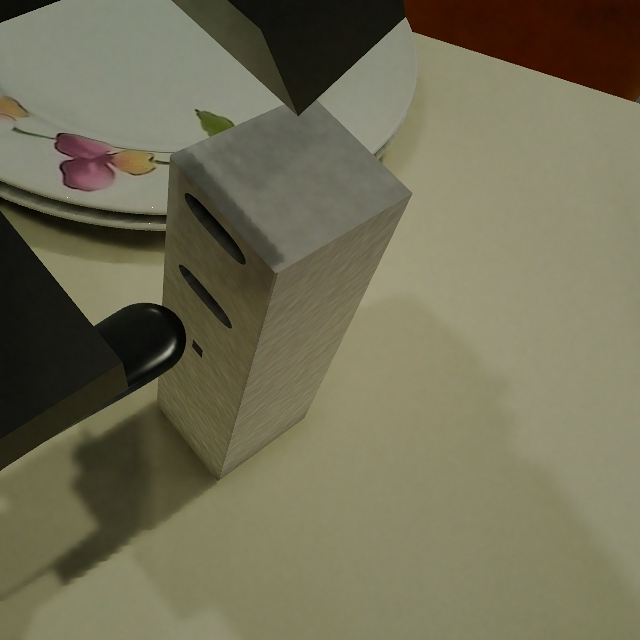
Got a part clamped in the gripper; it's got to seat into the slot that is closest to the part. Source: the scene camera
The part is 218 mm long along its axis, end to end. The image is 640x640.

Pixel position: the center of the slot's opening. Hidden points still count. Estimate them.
[204, 296]

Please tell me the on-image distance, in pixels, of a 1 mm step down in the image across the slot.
3.8

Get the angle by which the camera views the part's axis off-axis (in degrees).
75 deg

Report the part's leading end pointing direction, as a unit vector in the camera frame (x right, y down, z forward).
[0.73, -0.54, 0.41]

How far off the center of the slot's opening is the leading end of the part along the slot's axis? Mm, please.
9.9 mm

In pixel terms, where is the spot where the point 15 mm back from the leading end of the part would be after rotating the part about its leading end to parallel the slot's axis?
[128, 345]

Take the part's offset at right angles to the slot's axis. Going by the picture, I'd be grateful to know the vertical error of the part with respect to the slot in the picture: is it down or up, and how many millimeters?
Down, 1.2 mm

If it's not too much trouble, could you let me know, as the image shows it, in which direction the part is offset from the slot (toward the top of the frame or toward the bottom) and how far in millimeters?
Toward the bottom of the frame, 1.2 mm

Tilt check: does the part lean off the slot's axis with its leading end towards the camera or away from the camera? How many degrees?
towards, 4 deg

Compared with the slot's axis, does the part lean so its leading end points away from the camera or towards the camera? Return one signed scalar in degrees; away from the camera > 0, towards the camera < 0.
-4

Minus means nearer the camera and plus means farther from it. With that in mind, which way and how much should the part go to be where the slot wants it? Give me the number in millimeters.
+1.6 mm

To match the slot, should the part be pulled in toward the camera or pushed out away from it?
Pushed out

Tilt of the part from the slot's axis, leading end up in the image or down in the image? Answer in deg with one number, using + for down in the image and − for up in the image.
-4

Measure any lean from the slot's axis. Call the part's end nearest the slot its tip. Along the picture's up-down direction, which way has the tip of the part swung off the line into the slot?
Upward
